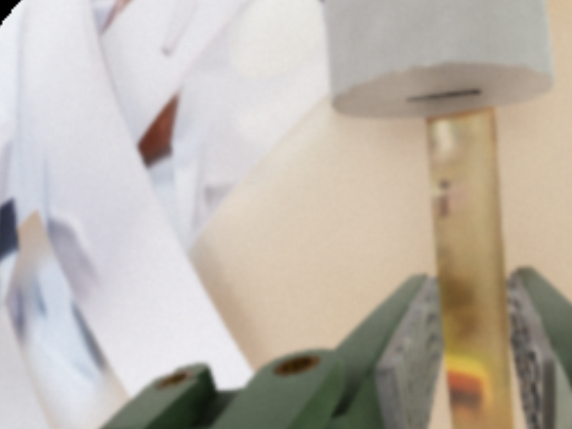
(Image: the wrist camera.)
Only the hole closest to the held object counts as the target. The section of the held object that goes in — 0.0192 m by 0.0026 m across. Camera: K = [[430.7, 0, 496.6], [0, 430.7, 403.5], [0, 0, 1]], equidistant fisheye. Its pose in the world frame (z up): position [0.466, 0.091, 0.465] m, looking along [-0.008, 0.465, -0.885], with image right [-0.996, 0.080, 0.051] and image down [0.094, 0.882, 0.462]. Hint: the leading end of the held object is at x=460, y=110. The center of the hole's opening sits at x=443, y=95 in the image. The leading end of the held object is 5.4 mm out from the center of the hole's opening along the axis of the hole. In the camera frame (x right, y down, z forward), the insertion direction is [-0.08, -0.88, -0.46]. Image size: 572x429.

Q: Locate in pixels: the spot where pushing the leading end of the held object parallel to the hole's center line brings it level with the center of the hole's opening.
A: x=458, y=92
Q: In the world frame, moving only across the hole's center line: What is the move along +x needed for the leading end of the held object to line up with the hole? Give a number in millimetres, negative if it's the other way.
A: 4.3
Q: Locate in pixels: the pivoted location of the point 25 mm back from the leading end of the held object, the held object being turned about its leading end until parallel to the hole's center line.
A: x=468, y=198
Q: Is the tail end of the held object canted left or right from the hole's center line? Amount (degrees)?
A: 1° left
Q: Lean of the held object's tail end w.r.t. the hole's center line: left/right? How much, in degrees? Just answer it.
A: 1° left
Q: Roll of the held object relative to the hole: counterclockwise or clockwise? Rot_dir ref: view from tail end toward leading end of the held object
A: Counterclockwise
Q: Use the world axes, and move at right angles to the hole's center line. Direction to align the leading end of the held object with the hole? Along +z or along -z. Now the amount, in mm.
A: Hard to tell from this view: probably between 6.0 mm -z and 5.0 mm +z. I'd look again from closer, or from another side.
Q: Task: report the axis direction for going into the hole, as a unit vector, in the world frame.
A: [0.00, -1.00, 0.00]
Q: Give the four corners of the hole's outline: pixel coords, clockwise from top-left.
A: x=405, y=99, x=480, y=90, x=480, y=93, x=407, y=101
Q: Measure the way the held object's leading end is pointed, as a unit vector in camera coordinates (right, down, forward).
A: [-0.06, -0.88, -0.47]
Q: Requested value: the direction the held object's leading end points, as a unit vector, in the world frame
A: [-0.02, -1.00, 0.00]
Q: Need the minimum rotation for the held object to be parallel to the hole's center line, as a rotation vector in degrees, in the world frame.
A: [0, 0, 1]
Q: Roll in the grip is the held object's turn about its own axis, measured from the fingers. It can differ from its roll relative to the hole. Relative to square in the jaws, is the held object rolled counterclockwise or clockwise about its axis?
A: Counterclockwise
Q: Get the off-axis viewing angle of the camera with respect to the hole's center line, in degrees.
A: 76
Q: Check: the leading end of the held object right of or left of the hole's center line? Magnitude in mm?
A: 4.2 mm right
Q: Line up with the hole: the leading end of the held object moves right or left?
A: Left
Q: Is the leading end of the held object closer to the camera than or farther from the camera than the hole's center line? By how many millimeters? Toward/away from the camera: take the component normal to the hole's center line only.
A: Unclear from this view: probably between 10.0 mm closer and 2.0 mm farther. I'd look again from closer, or from another side.
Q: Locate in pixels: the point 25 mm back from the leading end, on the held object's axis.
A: x=466, y=198
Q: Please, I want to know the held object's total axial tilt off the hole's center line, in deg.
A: 1
